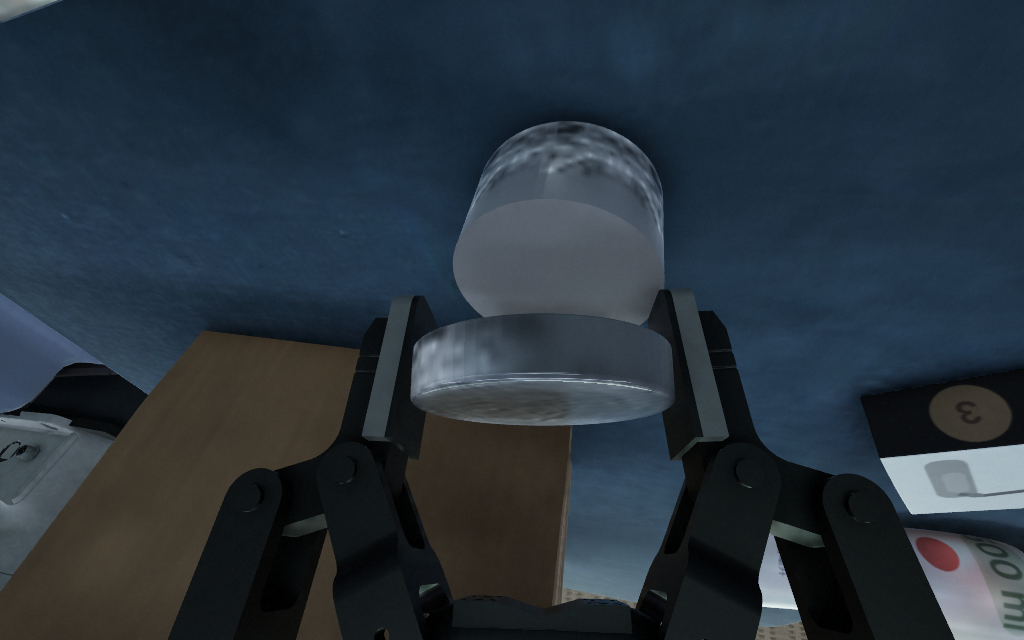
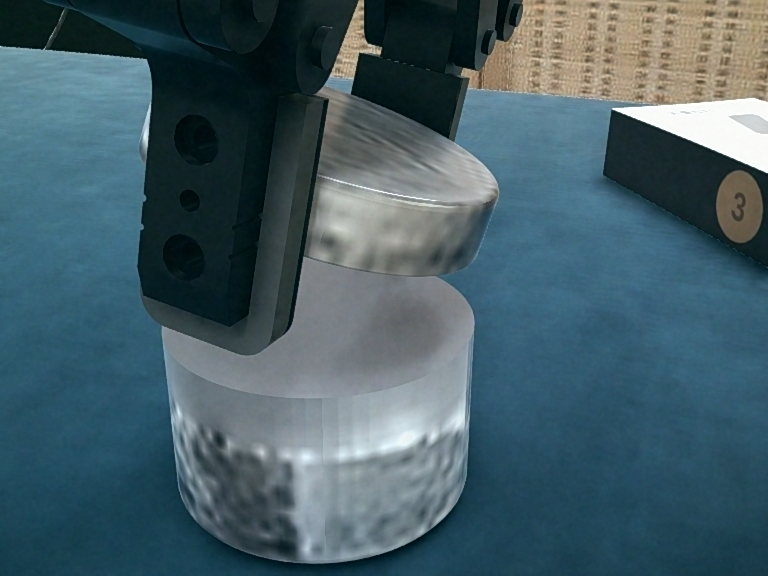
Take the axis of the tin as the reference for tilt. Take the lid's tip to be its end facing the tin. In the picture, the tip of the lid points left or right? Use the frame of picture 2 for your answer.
left

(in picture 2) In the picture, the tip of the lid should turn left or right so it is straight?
right

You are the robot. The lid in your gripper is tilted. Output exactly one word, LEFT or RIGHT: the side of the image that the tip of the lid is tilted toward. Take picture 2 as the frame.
LEFT
